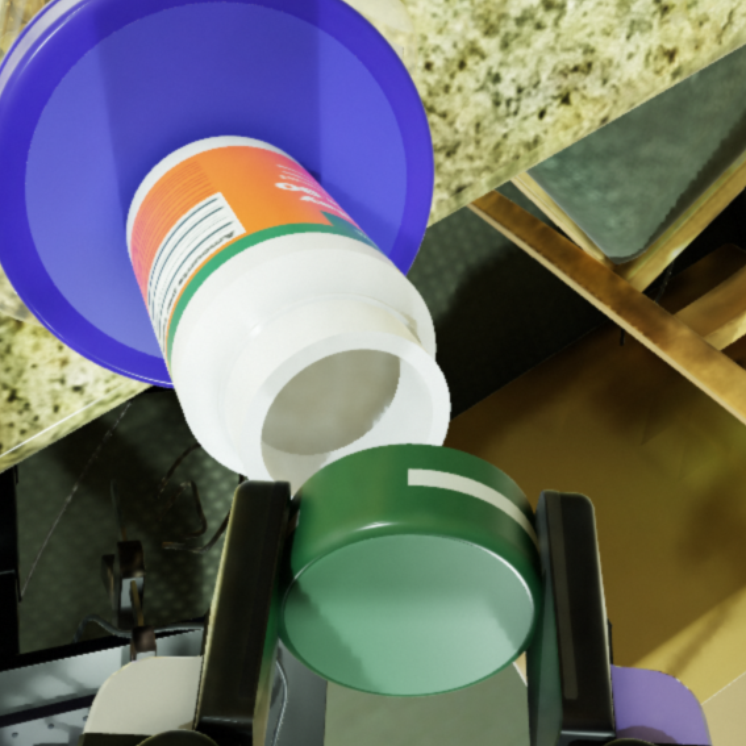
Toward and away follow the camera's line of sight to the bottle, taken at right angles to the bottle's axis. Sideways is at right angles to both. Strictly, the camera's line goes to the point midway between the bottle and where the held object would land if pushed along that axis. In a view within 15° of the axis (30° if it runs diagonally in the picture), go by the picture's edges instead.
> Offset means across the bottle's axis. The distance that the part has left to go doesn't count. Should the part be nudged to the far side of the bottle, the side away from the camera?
No

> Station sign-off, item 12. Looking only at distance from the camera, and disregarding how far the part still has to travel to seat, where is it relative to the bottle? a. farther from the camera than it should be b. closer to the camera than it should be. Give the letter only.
a

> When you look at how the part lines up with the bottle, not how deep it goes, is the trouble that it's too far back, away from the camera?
Yes

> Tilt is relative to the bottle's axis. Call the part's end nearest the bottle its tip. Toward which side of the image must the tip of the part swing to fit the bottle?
Left
